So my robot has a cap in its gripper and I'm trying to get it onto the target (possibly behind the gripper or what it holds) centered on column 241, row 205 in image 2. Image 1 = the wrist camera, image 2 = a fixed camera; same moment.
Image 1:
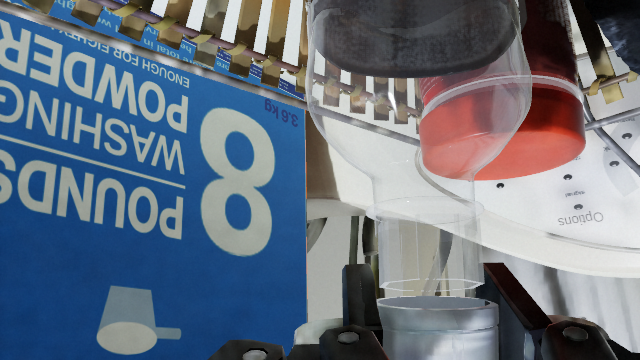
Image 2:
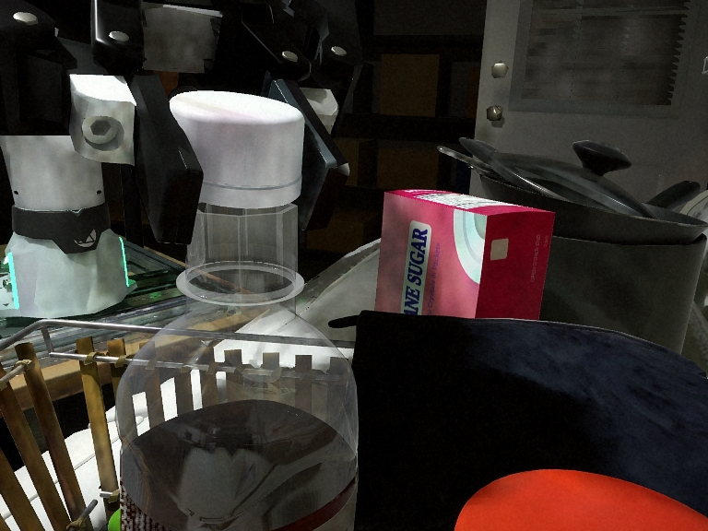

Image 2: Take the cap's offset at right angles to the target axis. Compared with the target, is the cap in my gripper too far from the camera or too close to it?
It's too far from the camera.
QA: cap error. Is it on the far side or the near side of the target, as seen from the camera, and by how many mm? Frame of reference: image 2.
Far side, 3 mm
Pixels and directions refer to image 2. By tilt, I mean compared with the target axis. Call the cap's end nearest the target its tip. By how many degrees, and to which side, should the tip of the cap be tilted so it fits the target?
5° to the right
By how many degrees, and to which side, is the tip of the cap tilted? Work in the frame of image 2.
5° to the left
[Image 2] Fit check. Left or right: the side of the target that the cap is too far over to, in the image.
Left
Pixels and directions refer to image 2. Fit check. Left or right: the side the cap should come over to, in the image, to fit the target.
Right
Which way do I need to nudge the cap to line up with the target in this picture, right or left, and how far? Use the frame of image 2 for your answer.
Right, 1 mm
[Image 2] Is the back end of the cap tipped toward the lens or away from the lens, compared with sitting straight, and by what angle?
Toward the lens, 11°
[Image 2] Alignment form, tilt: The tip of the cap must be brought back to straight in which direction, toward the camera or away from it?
The tip must be brought back 11° toward the camera.
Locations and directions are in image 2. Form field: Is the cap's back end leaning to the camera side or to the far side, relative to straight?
The back end leans 11° to the camera side.
